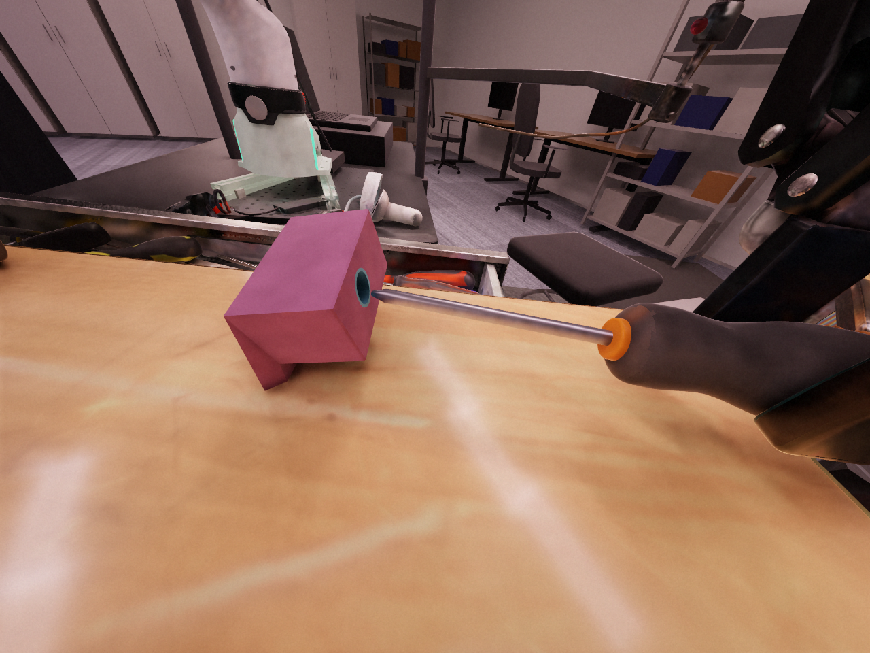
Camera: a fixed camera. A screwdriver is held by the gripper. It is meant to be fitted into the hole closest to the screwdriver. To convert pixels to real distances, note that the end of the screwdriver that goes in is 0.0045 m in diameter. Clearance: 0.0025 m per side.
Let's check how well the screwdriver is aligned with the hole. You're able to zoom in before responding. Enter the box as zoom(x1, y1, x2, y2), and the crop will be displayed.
zoom(310, 200, 450, 340)
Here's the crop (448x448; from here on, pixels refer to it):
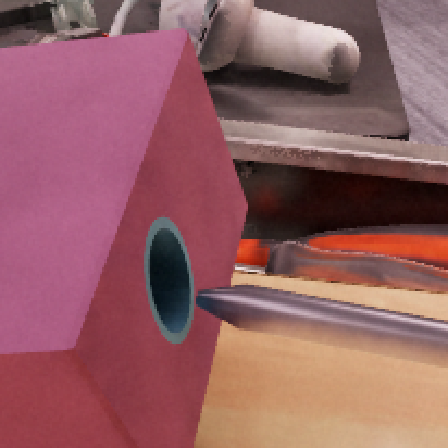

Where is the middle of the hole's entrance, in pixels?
(171, 281)

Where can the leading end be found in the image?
(198, 297)

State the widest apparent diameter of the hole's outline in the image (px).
106

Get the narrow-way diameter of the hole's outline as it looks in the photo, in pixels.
40

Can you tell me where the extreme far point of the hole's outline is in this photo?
(190, 280)

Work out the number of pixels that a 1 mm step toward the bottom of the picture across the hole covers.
11.0

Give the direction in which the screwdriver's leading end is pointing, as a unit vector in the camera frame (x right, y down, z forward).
[-0.98, -0.20, 0.09]

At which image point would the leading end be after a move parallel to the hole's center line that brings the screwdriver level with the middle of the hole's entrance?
(182, 299)

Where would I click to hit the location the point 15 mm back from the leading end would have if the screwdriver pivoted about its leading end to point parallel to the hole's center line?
(353, 287)

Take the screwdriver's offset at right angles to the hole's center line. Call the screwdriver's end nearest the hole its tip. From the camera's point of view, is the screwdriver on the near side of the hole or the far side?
The far side.

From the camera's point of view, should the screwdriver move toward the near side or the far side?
Toward the near side.

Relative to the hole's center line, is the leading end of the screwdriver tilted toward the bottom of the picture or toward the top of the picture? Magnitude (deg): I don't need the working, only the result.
15° up

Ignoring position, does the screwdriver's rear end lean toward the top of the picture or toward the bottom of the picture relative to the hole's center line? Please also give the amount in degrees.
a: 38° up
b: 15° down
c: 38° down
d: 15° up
b

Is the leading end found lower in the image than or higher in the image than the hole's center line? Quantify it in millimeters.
1.7 mm lower
